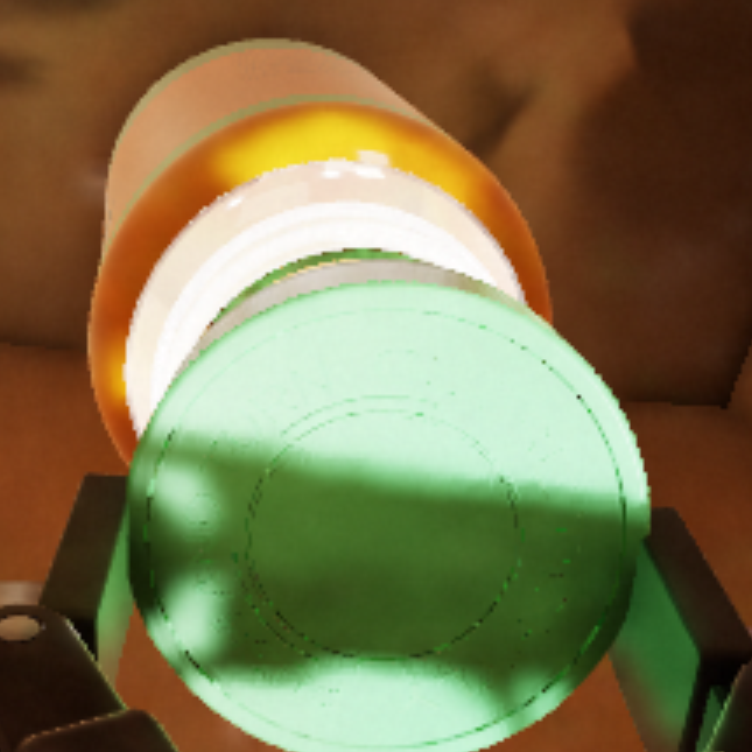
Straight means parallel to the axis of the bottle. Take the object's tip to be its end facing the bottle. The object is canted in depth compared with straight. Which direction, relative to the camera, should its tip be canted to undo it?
Toward the camera
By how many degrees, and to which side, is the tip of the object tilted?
4° to the right
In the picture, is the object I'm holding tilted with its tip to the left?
No
